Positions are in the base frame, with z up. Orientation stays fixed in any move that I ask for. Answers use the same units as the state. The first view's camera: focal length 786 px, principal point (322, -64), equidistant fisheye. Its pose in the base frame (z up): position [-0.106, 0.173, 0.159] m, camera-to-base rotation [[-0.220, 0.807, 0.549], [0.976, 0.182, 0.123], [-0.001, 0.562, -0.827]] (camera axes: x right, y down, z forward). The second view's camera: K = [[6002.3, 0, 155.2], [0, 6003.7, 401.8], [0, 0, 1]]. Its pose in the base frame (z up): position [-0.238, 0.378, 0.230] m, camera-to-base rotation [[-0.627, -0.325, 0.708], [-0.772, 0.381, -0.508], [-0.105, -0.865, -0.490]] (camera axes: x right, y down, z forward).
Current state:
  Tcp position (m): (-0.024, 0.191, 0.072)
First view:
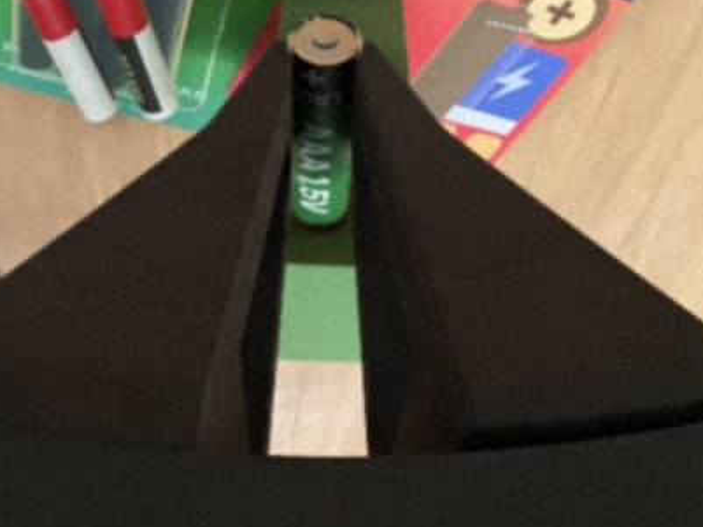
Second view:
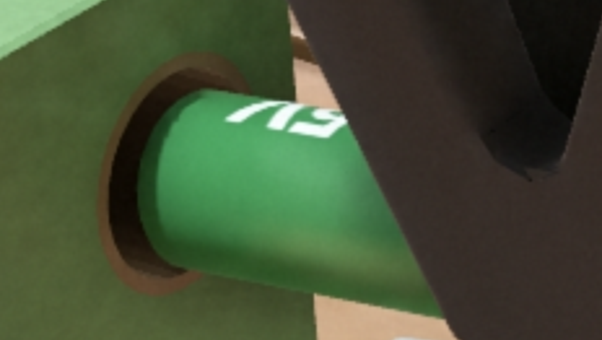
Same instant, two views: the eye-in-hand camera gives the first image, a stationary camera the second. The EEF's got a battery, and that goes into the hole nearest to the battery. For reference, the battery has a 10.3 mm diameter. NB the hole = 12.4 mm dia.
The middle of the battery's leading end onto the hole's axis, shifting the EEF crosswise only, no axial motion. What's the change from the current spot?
(0.000, 0.000, 0.000)
